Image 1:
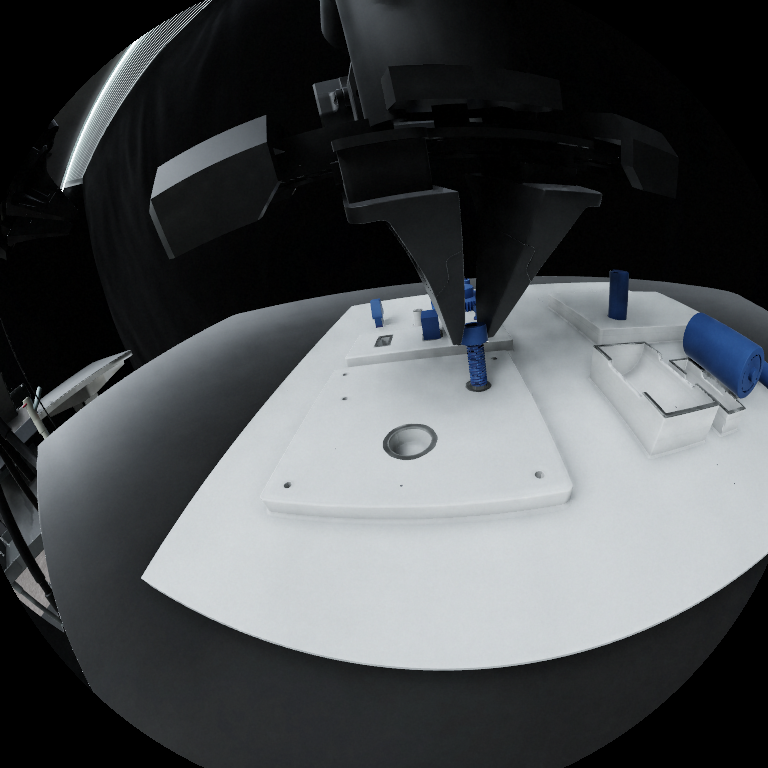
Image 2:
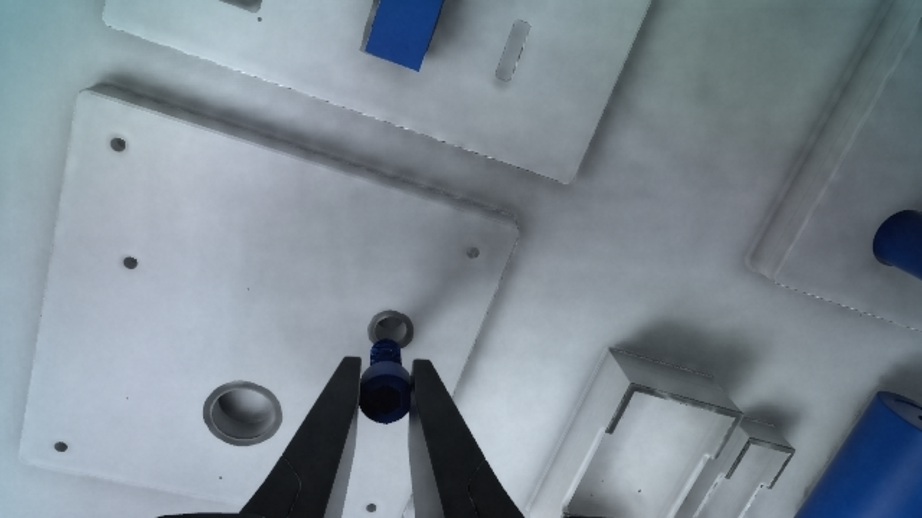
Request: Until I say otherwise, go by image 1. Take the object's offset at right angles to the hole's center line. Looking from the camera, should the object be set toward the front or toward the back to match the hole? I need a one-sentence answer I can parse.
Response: It should be set toward the back.
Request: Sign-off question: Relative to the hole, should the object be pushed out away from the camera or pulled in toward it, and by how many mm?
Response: Out away from the camera, 5 mm
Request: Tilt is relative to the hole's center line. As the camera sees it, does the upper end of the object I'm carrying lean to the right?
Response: No
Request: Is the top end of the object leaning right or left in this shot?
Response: Left.
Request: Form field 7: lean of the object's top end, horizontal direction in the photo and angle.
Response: Left, 4°
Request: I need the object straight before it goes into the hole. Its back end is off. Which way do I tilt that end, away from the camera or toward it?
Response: Toward the camera.
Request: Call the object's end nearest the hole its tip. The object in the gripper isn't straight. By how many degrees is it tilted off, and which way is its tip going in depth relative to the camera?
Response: 7°, tip toward the camera
